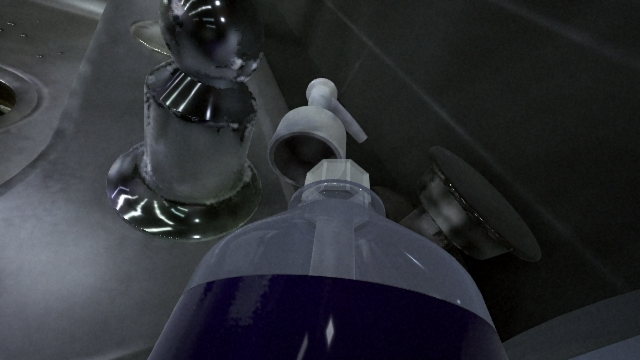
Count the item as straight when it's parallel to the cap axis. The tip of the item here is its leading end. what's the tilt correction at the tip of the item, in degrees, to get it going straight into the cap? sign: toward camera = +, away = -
+3°
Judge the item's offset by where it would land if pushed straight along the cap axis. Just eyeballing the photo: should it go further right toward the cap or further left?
It should go further left.
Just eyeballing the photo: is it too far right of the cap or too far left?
It's too far right.
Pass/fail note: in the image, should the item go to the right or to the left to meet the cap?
To the left
